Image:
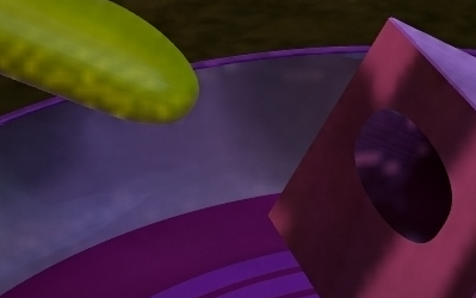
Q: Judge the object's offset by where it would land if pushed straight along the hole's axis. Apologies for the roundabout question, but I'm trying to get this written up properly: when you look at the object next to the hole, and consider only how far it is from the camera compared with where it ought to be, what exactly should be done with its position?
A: Move it closer to the camera

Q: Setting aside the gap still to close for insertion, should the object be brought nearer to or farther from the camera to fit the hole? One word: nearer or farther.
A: nearer
